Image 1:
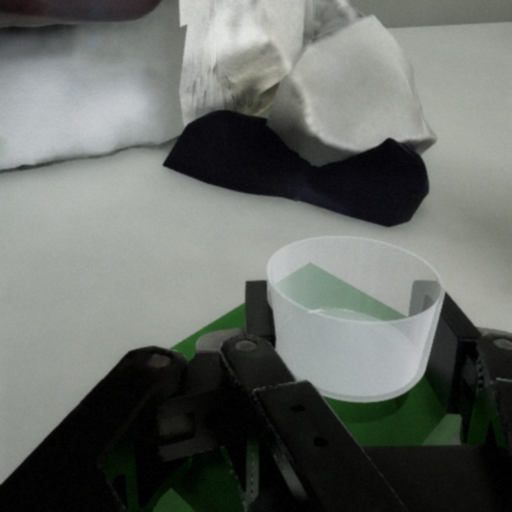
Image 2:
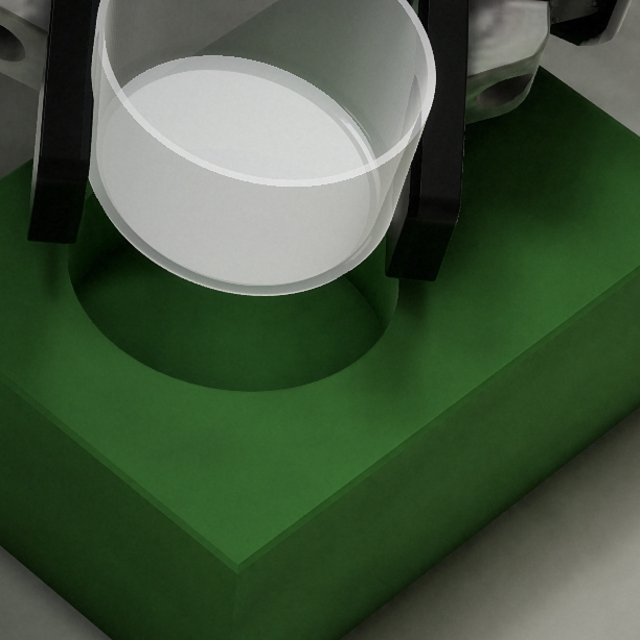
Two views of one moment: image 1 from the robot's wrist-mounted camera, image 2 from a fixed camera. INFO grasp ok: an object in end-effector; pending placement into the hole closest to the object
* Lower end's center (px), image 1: [344, 353]
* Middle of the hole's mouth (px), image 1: [334, 362]
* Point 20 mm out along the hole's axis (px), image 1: [346, 312]
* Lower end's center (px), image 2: [237, 177]
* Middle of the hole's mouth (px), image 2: [232, 266]
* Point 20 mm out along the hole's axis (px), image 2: [242, 166]
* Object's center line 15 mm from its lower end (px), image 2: [253, 109]
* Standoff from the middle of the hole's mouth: 11 mm
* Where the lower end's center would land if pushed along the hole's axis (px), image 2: [232, 230]
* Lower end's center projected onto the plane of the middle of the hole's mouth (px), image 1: [338, 379]
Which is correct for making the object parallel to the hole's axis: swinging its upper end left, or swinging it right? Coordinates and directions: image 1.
Right
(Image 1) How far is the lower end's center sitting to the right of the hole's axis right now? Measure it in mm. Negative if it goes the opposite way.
2
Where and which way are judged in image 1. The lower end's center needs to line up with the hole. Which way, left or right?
Left
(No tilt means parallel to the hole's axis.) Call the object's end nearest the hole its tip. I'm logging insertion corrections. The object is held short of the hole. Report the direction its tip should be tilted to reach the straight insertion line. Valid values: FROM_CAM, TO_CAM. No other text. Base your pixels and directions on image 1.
FROM_CAM
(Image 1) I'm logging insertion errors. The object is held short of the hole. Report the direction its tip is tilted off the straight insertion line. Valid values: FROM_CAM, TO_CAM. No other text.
TO_CAM
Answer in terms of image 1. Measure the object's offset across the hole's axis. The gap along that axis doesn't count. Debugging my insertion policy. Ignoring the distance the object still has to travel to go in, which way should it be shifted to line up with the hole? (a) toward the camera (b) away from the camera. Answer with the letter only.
b
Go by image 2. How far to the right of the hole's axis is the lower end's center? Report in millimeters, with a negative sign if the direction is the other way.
-1
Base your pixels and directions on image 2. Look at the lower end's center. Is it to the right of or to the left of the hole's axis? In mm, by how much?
1 mm left
